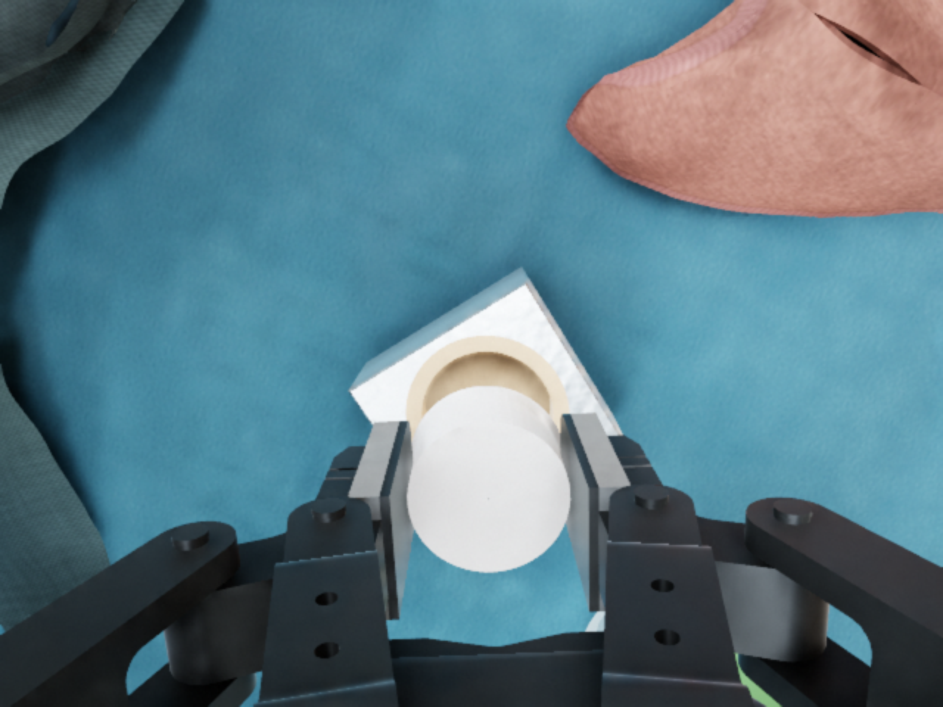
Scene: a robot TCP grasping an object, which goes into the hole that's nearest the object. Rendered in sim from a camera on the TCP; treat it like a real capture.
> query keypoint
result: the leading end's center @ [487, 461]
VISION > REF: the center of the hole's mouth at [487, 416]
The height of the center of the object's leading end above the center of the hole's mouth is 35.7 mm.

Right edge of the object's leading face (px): [567, 462]
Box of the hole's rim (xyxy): [421, 351, 553, 478]
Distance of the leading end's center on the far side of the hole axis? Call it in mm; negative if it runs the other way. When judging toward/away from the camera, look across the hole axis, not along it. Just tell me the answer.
-2
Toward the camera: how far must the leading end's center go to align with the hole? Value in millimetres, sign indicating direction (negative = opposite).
-2
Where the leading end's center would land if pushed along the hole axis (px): [488, 409]
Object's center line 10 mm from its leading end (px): [488, 480]
